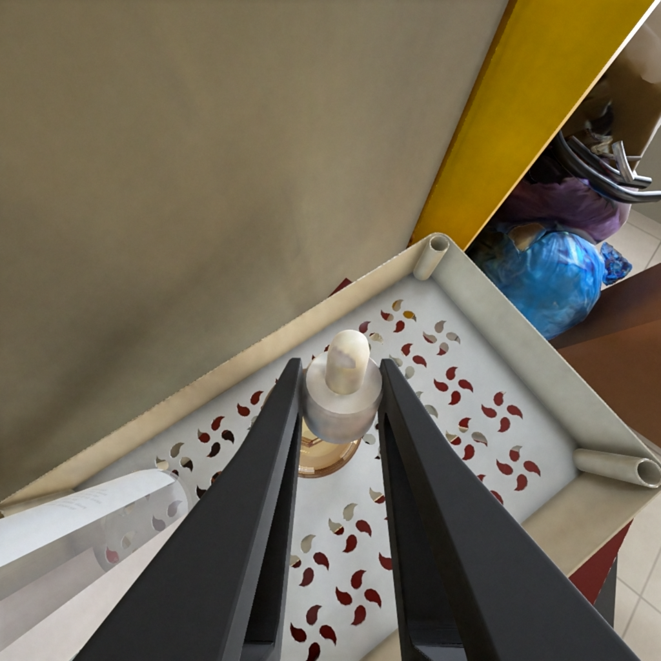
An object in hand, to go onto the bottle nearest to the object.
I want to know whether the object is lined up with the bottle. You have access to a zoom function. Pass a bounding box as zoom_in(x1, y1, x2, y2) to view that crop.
zoom_in(210, 310, 430, 530)
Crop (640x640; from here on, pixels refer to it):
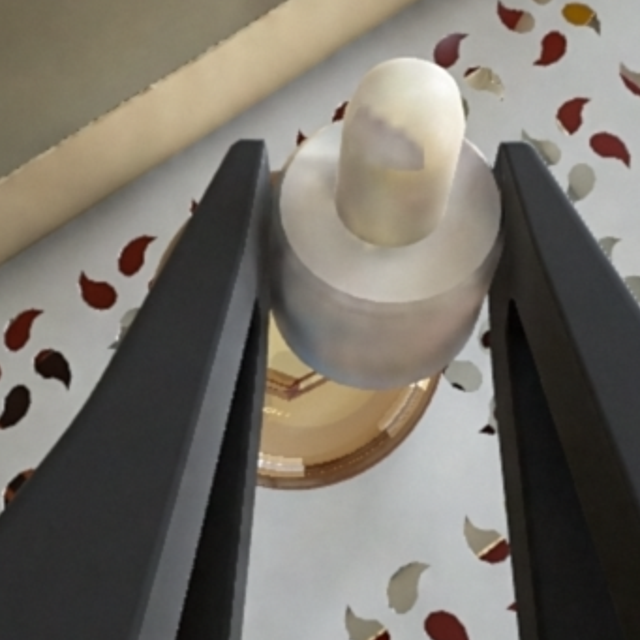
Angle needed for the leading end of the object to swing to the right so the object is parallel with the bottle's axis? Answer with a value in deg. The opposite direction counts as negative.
1
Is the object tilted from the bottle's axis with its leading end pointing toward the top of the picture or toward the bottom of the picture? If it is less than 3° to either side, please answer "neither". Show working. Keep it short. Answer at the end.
Leading end at (375, 281)
30 mm back along its center line: (383, 119)
If it were straight, that would be at (377, 270)
The difference has a component of 155.2 px toward the top of the picture
At about 12.22 px/mm, that's 155.2 / 12.22 = 12.7 mm
Its back end leans asin(12.7 / 30) = 25° that way, so its leading end points toward the bottom of the picture
Answer: down
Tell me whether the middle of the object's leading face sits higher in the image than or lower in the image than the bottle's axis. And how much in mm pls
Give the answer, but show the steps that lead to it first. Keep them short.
Leading end at (375, 281), bottle at (286, 318)
Gap along the axis ≈ 15.3 mm
Pushed straight on, it lands at (374, 284)
Its miss has a component of 33.9 px toward the top of the picture
Scale that way ≈ 7.9 px/mm
Offset = 33.9 / 7.9 = 4.3 mm
Answer: 4.3 mm higher
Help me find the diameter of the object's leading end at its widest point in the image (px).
214
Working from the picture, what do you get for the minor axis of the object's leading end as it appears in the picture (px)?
198
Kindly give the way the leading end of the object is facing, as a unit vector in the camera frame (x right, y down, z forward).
[0.00, 0.67, 0.74]
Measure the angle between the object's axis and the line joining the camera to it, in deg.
27
